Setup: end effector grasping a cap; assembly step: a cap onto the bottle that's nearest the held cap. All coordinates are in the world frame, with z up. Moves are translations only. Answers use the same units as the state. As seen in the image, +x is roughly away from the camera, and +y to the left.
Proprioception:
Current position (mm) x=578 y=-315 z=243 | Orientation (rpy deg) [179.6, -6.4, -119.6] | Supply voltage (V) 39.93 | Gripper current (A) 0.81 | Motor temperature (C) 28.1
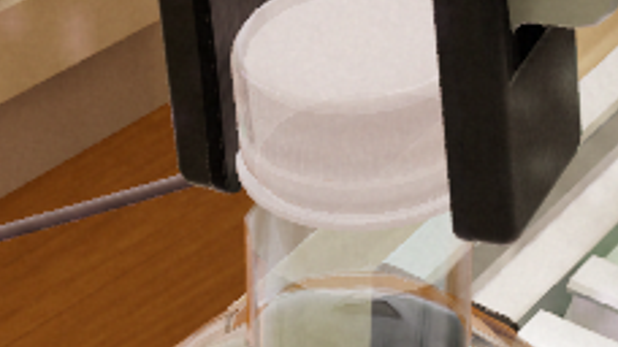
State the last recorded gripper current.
0.81 A

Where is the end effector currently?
x=578 y=-315 z=243

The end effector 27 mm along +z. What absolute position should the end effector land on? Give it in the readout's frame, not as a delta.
x=578 y=-315 z=270
